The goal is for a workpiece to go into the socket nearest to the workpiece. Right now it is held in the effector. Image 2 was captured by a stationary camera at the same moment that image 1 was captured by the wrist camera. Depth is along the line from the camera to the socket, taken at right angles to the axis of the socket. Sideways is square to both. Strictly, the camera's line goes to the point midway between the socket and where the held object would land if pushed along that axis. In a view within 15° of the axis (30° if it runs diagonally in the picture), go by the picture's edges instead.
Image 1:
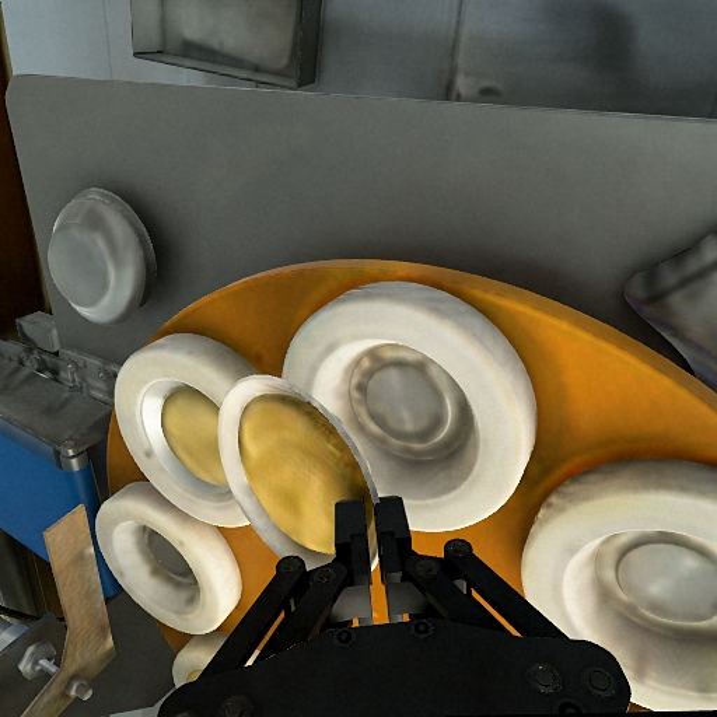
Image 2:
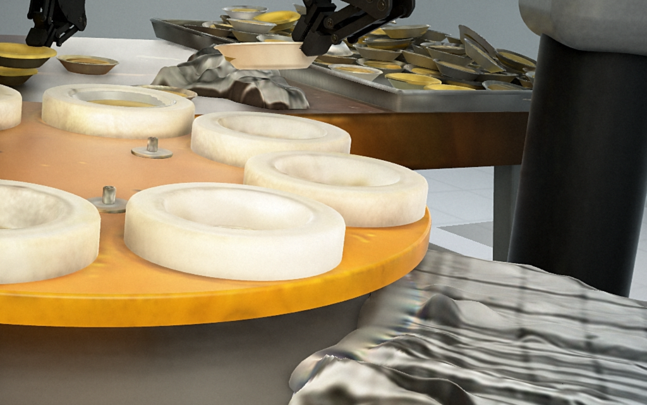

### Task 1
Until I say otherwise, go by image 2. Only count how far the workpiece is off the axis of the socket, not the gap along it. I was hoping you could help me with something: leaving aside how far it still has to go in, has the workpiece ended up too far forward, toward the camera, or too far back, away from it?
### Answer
back
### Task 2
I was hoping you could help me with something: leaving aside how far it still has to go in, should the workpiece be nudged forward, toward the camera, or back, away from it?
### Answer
forward
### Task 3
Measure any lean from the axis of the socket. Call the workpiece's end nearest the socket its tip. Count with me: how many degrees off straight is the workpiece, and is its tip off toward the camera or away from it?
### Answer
8.9 degrees, toward the camera.
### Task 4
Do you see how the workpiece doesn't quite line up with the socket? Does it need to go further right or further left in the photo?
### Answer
It needs to go further right.
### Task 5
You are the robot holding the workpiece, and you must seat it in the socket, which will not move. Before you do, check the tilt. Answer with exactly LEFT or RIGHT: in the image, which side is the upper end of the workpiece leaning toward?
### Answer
LEFT
